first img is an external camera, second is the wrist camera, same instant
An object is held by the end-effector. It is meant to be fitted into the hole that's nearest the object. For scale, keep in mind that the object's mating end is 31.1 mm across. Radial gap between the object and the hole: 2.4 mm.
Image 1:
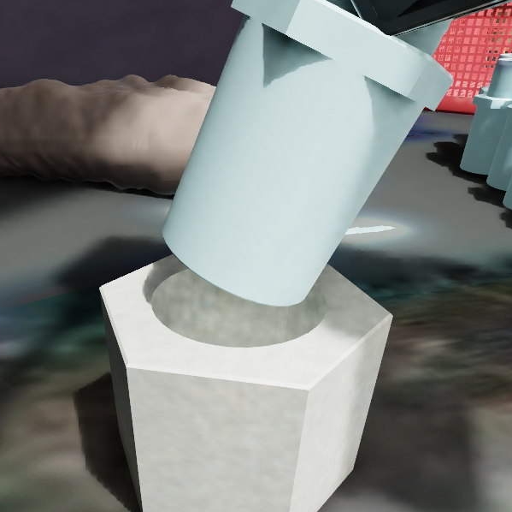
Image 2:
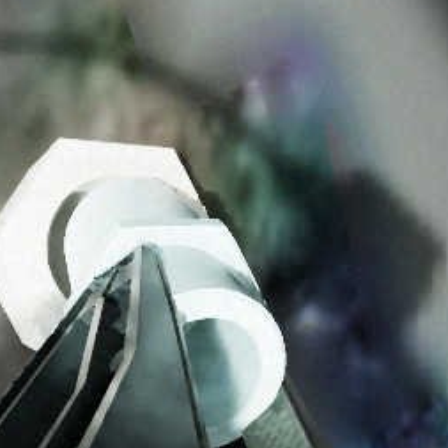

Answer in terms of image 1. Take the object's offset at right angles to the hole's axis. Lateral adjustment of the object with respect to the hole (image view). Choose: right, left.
Right
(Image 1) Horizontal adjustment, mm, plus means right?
0.8 mm
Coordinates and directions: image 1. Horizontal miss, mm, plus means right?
-0.8 mm
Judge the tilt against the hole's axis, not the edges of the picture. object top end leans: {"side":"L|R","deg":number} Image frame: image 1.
{"side":"R","deg":23.1}
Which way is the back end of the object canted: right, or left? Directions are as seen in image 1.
It's canted right.
